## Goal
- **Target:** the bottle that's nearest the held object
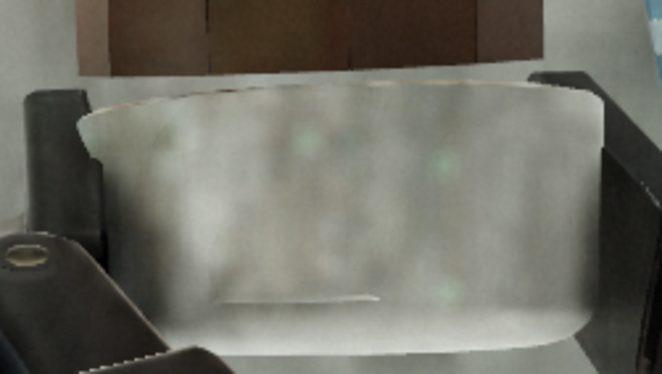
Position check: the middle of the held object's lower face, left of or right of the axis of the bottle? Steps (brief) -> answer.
Leading end at (332, 114), bottle at (306, 68)
Gap along the axis ≈ 5.1 mm
Pushed straight on, it lands at (330, 66)
Its miss has a component of 24.3 px right
Scale that way ≈ 9.66 px/mm
Offset = 24.3 / 9.66 = 2.5 mm
So: Right
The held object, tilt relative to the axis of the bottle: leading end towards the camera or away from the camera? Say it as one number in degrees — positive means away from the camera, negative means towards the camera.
10
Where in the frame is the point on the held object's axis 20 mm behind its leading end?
(338, 303)
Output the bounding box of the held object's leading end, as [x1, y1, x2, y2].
[77, 79, 601, 138]
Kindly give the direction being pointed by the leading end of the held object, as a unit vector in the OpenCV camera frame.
[-0.02, -1.00, 0.06]
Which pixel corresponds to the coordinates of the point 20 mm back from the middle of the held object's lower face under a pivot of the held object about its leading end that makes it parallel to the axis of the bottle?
(336, 299)
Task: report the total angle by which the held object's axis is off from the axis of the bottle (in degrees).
10°
